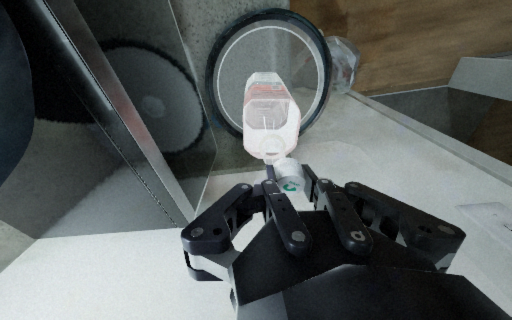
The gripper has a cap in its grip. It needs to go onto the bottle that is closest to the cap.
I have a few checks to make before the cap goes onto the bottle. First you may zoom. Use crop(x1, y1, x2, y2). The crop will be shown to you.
crop(220, 100, 320, 200)
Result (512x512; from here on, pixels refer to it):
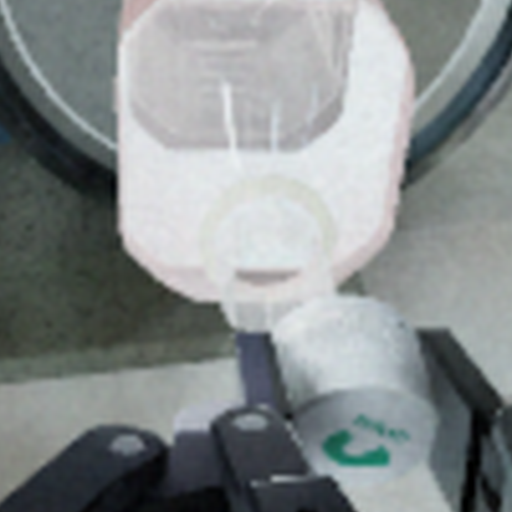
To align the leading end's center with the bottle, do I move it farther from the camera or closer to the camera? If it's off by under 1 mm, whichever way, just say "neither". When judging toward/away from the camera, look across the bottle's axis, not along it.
closer
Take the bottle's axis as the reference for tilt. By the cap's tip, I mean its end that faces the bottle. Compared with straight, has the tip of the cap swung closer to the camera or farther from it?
closer
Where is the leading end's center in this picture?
(337, 351)
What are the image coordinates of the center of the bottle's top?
(276, 293)
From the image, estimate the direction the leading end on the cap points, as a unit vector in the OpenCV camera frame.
[0.00, -0.67, 0.74]
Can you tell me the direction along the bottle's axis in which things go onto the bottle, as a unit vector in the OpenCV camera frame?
[0.00, -0.58, 0.81]
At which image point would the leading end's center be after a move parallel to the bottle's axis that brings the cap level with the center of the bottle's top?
(328, 313)
